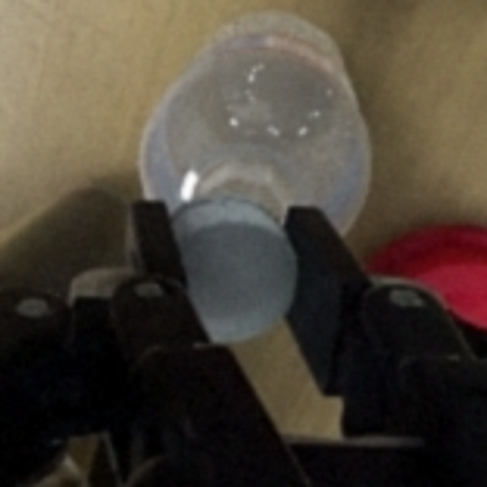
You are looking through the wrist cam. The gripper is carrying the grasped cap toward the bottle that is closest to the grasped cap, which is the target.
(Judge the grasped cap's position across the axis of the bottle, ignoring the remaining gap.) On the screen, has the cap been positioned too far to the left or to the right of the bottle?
It has been positioned too far to the left.
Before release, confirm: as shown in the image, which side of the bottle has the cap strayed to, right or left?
Left
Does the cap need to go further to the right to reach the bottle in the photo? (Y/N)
Y
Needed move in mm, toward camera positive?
2.0 mm
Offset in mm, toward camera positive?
-2.0 mm
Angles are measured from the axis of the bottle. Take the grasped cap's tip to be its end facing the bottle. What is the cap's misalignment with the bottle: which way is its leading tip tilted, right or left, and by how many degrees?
Left, 15 degrees
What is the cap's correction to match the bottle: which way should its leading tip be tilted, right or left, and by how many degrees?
Right, 15 degrees
